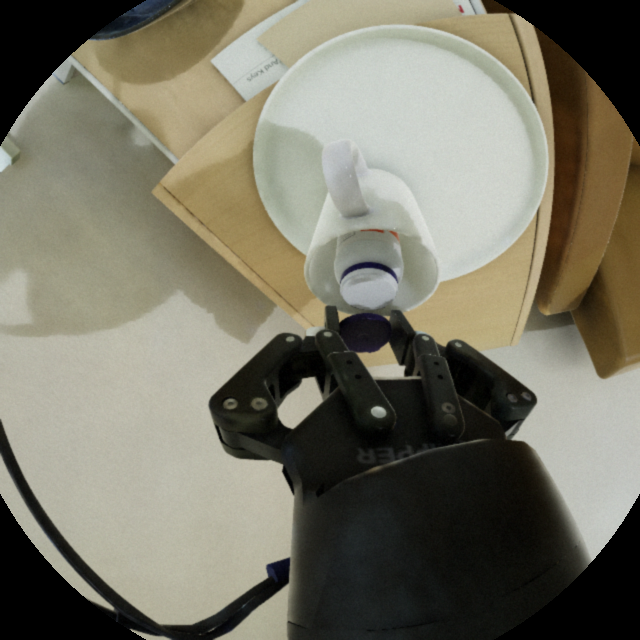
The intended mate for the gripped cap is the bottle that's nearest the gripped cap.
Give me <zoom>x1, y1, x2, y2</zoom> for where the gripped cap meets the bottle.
<zoom>300, 230, 430, 360</zoom>
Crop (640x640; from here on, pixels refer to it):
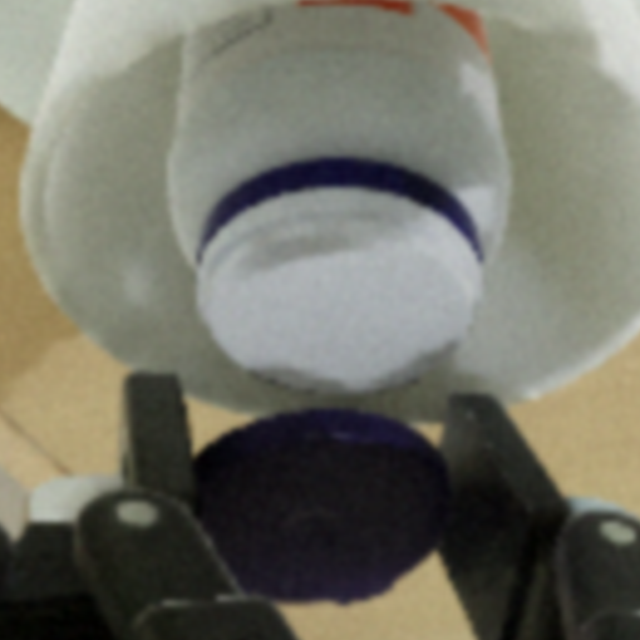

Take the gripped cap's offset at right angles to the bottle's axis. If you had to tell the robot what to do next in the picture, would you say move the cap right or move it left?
I'd say move it right.

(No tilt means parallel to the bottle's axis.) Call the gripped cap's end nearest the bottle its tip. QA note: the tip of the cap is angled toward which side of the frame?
Left

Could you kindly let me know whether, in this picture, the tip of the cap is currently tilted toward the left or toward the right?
The tip is tilted toward the left.

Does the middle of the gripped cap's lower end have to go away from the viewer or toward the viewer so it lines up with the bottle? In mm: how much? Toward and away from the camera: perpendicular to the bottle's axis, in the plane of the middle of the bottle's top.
toward, 17.9 mm

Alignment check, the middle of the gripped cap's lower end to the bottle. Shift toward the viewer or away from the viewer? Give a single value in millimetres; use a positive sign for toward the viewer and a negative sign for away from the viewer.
17.9

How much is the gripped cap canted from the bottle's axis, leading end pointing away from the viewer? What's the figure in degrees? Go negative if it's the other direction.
9

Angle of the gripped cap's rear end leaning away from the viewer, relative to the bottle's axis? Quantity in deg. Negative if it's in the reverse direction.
-9

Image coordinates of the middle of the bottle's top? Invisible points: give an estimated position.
(339, 320)

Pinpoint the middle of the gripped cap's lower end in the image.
(312, 504)

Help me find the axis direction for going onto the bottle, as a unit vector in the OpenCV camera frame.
[0.11, -0.86, 0.51]

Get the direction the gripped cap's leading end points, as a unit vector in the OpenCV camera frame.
[0.02, -0.76, 0.65]

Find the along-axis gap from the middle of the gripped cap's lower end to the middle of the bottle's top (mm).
17.6 mm

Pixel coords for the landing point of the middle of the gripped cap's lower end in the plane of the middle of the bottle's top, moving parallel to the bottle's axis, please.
(315, 395)
